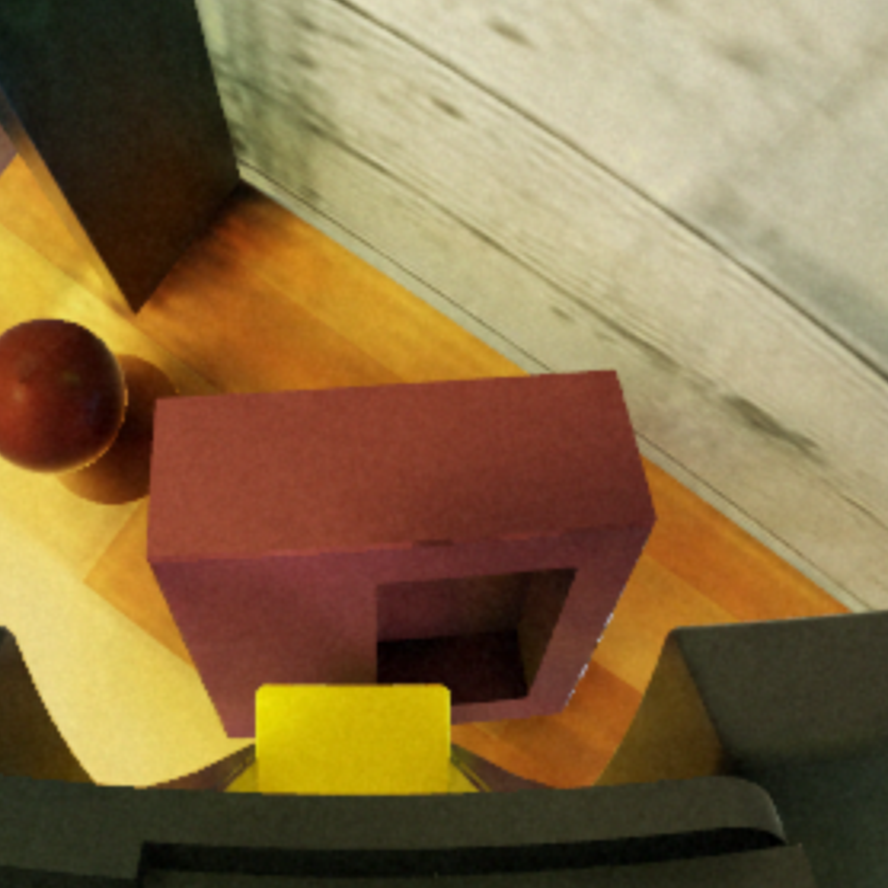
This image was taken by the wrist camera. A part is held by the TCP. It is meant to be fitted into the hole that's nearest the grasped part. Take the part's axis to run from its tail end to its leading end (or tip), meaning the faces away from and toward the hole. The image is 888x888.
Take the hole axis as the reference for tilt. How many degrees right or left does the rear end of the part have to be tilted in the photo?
4.8° right.

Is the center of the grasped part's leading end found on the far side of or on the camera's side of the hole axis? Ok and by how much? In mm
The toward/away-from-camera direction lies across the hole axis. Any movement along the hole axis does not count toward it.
camera's side, 5.7 mm

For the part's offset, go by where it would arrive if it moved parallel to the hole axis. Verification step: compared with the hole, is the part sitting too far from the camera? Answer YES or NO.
NO

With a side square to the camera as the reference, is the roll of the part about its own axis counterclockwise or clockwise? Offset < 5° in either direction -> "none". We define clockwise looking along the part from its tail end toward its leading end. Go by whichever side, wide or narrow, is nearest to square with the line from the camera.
none

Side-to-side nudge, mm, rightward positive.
20.8 mm

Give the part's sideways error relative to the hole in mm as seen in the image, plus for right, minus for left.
-20.8 mm

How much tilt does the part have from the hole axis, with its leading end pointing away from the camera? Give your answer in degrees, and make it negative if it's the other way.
-13.0

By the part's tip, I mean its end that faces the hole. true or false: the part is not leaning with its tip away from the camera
true

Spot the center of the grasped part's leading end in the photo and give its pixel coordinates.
[354, 704]

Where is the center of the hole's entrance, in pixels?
[463, 650]

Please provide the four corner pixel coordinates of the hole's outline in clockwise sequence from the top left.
[375, 583], [578, 566], [527, 698], [376, 711]

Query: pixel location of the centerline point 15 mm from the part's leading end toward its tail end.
[354, 787]

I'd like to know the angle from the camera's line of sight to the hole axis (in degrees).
68.4°

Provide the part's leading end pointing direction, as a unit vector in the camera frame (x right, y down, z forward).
[0.00, -0.90, 0.45]

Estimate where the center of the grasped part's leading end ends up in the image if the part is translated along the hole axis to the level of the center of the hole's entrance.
[351, 650]

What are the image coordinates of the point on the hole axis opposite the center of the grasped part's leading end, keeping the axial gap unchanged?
[470, 703]
